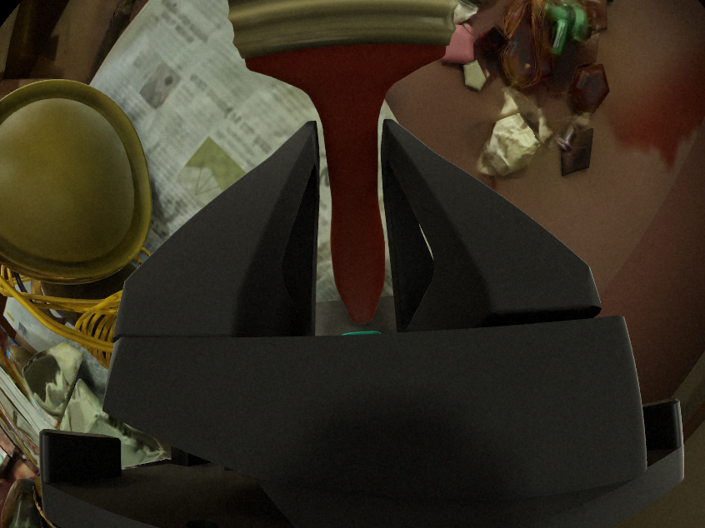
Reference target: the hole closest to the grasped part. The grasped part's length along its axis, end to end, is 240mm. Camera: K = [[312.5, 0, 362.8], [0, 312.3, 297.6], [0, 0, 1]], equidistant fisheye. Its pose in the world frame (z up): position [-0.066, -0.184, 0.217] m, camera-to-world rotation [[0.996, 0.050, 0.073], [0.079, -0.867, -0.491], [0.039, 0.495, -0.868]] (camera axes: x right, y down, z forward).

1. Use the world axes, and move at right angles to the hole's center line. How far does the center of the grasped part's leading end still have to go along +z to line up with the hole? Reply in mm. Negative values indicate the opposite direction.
11
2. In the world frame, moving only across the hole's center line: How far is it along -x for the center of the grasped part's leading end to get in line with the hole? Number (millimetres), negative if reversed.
1
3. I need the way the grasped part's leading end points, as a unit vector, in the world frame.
[0.12, -0.89, -0.44]
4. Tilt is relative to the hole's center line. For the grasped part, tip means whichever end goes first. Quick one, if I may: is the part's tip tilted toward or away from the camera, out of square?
Away
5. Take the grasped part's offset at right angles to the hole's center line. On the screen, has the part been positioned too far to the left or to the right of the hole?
It has been positioned too far to the right.
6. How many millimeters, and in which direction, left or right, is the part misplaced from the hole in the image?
2 mm, right
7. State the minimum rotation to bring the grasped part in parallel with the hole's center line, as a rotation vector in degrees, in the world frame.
[-8, -1, 0]
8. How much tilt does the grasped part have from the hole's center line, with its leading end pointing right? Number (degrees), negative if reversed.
-0.2
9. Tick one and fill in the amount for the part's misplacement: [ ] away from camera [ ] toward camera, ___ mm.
Away from camera, 11 mm
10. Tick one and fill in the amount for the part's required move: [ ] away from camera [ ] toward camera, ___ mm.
Toward camera, 11 mm
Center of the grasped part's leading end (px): (362, 321)
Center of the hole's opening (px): (360, 341)
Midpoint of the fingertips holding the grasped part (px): (349, 135)
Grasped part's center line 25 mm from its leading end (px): (360, 296)
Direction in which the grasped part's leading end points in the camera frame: [0.03, 0.56, 0.83]
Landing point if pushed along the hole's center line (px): (362, 324)
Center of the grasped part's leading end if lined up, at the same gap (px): (359, 337)
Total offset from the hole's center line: 11 mm
